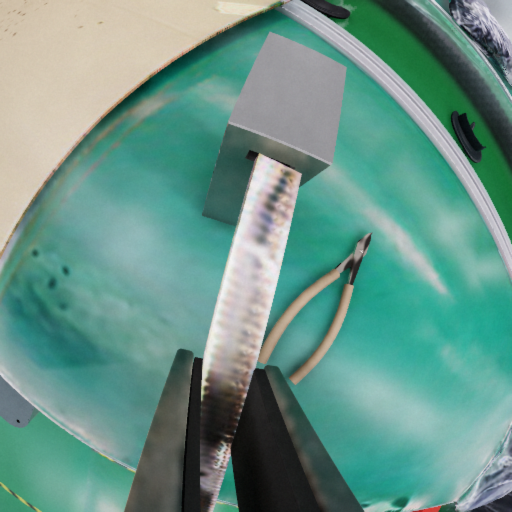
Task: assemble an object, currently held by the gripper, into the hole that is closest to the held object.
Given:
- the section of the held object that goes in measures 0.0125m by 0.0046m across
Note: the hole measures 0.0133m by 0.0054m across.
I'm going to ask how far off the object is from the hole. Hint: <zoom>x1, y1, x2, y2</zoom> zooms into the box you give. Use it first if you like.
<zoom>160, 70, 400, 310</zoom>
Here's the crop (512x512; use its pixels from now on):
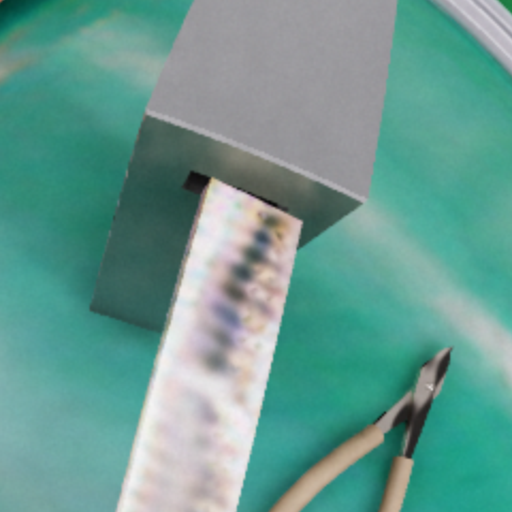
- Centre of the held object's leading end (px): [253, 200]
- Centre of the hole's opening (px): [234, 197]
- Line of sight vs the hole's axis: 62°
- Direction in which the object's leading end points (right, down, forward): [0.25, -0.97, 0.05]
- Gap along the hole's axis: 1.4 mm
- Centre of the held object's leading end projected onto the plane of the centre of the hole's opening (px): [255, 190]

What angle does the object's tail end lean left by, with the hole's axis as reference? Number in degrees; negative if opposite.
-1

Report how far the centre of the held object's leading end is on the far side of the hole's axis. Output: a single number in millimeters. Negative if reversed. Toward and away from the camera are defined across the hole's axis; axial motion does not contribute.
-3.3

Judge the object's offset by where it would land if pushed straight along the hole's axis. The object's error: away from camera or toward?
Toward the camera.

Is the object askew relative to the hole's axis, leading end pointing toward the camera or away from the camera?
Toward

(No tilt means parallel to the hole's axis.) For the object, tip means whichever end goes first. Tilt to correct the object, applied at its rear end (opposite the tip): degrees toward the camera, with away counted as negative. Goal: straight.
4°
